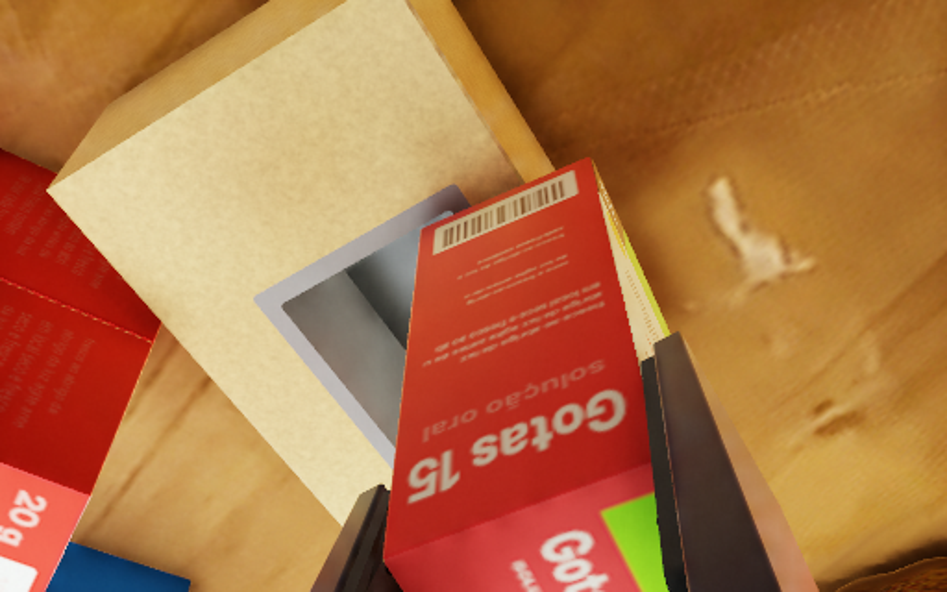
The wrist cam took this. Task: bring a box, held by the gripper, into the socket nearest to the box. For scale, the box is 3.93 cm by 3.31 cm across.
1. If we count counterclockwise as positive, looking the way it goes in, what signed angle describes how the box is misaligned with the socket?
-5.9°
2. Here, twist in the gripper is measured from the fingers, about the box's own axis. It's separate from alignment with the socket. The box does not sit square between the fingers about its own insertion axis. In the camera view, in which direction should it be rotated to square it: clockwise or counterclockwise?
Counterclockwise
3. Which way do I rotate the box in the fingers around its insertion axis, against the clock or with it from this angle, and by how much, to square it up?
Against the clock, 6.3°
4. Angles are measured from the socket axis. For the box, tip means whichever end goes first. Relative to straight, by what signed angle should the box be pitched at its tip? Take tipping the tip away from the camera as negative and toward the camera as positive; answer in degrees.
+1.8°
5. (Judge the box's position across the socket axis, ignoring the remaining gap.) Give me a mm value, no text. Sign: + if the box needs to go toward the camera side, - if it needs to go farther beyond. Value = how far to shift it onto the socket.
-13.0
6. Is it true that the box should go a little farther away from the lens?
Yes
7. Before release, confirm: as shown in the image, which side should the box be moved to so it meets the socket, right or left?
Left
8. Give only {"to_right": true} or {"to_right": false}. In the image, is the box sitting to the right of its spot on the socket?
{"to_right": true}
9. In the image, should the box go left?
Yes
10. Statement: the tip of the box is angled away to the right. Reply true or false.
true
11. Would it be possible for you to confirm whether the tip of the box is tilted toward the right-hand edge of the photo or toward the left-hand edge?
It is tilted toward the right-hand edge.
